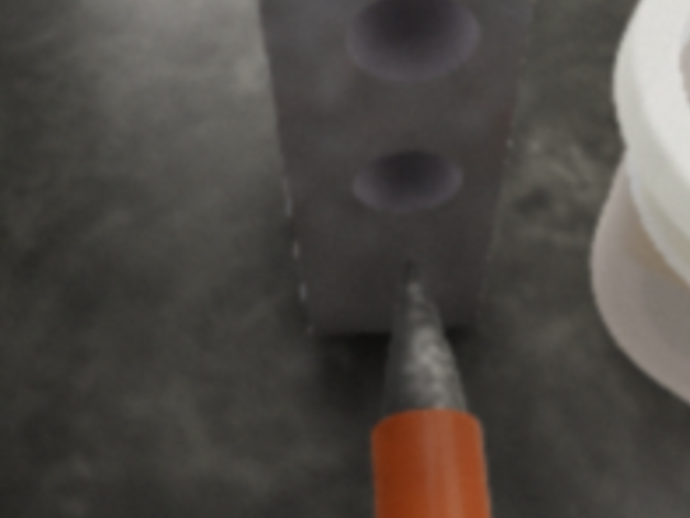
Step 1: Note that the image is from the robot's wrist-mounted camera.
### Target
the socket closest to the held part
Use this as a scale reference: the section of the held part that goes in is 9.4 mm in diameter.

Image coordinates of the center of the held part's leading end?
(411, 261)
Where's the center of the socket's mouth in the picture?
(407, 183)
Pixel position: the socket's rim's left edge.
(353, 188)
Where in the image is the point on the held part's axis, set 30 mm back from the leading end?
(431, 493)
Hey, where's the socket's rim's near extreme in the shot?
(404, 152)
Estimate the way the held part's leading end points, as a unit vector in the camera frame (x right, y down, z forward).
[-0.07, -0.70, 0.71]
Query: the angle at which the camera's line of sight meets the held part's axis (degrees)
58°
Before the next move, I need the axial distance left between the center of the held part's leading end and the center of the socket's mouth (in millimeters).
11 mm
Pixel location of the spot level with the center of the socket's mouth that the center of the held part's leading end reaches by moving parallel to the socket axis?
(403, 184)
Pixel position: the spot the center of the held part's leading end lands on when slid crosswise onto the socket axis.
(415, 260)
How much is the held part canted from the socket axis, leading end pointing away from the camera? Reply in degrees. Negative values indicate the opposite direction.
4
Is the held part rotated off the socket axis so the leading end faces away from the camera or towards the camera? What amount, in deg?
Away, 4°
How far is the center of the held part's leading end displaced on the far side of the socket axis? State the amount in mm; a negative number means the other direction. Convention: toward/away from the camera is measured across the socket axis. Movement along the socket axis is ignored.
0
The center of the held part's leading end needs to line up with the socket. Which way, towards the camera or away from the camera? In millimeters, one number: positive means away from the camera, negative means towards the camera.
0
